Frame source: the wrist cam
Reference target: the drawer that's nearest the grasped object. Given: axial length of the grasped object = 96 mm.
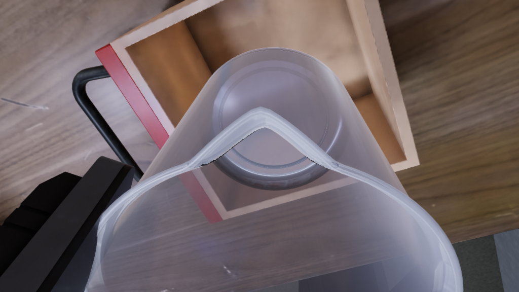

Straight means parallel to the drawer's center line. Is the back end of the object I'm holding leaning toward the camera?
Yes.
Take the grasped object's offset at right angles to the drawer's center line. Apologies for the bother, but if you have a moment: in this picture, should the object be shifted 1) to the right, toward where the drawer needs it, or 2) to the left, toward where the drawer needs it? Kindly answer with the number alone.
2
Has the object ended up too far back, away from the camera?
Yes
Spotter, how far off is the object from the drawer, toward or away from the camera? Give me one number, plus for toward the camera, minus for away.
-1.4 mm
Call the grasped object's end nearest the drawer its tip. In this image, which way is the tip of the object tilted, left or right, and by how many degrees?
Left, 1.6 degrees
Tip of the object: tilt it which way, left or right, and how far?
1.6° to the right
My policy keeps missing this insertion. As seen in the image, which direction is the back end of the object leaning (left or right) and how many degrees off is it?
Right, 1.6 degrees
